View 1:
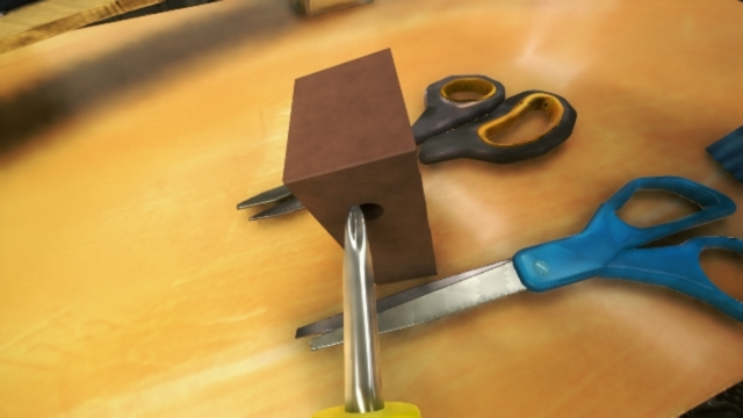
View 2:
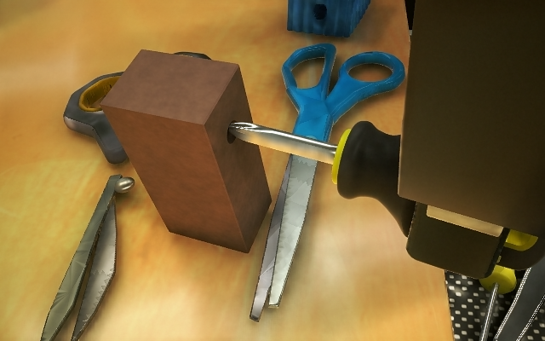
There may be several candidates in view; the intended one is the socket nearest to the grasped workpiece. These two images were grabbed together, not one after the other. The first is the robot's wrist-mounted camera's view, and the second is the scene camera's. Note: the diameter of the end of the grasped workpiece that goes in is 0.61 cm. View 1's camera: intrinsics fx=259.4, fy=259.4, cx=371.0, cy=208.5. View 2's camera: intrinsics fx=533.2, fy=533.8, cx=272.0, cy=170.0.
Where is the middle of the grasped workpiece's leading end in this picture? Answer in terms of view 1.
(355, 207)

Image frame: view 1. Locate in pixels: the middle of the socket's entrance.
(367, 212)

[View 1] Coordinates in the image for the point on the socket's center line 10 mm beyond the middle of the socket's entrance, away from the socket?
(371, 250)

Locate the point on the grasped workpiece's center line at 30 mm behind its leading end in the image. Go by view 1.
(361, 360)

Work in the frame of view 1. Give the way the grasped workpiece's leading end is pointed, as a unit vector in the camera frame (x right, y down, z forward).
[-0.07, -0.87, 0.49]

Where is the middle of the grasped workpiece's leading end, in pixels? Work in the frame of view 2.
(230, 127)

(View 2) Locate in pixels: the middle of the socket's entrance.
(232, 132)

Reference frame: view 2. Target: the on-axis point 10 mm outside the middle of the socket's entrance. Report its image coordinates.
(260, 137)

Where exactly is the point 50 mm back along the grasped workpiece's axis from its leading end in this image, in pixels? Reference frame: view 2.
(383, 168)

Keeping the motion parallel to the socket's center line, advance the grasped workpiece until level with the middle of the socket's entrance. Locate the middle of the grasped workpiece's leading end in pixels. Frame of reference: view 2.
(227, 126)

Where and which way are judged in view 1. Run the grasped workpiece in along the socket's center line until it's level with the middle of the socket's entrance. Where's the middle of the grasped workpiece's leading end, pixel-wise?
(354, 204)

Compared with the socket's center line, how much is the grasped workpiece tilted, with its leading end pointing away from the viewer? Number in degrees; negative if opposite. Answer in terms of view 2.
-1.0

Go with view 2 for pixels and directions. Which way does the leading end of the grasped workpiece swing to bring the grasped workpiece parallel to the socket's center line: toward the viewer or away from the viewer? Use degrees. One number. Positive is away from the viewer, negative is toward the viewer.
1.0

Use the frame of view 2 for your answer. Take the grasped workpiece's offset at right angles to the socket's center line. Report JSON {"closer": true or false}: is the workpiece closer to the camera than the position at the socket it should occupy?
{"closer": true}

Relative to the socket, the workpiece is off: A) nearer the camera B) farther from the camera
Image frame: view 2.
A

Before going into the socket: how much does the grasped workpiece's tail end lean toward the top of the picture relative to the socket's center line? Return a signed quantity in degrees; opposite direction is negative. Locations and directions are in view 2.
-3.6

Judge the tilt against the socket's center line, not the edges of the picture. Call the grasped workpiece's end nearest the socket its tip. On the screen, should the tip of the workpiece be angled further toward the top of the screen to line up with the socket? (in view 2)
No

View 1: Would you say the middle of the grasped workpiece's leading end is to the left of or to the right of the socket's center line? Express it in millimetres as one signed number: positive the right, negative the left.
-3

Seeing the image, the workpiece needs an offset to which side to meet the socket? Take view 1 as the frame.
The right
